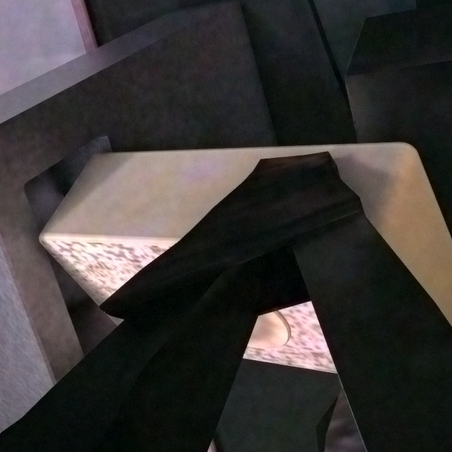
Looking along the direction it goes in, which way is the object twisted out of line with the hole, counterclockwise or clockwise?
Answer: It's twisted 23° counterclockwise out of line.
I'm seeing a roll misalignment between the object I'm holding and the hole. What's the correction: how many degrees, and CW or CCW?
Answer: 23° CW
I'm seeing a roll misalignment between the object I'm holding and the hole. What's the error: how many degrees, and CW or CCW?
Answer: 23° CCW
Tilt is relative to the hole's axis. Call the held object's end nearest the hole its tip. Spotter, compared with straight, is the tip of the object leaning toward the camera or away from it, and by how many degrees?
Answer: Away from the camera, 3°
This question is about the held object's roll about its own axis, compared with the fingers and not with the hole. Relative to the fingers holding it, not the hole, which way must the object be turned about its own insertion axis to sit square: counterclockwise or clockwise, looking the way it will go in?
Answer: Clockwise
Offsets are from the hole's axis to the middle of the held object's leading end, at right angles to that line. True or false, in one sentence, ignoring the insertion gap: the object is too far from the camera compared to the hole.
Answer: True, it is too far from the camera.
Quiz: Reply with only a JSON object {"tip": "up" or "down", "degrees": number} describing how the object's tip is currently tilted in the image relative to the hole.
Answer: {"tip": "up", "degrees": 2}
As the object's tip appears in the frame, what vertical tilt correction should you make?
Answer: Tip tilted down
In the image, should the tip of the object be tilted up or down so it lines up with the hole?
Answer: down
